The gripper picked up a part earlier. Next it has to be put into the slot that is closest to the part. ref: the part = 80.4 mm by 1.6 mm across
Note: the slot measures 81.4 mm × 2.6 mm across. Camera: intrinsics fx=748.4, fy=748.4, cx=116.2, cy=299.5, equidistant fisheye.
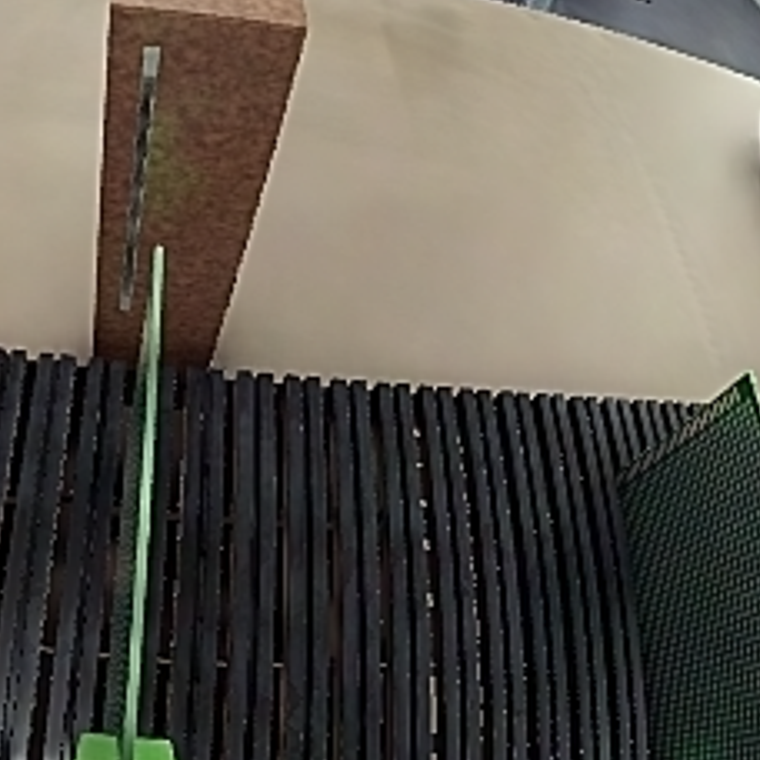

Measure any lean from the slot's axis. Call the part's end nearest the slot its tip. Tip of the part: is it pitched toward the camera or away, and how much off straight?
Away, 9.1°
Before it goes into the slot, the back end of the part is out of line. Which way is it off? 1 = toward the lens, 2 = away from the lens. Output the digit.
1
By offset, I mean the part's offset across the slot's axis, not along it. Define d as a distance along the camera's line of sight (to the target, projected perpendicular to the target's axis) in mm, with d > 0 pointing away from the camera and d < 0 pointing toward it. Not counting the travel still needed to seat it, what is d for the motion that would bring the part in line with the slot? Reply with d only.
-22.2
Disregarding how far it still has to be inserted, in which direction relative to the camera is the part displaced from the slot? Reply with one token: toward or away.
away
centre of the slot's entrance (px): (136, 203)
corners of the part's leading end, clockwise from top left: (155, 245), (163, 246), (131, 451), (125, 450)
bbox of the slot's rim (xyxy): [121, 75, 155, 296]
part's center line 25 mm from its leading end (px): (135, 450)
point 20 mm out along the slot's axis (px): (130, 267)
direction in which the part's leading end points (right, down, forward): [0.07, -0.72, 0.69]
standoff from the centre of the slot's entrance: 33.2 mm
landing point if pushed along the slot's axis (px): (149, 259)
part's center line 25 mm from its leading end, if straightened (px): (134, 458)
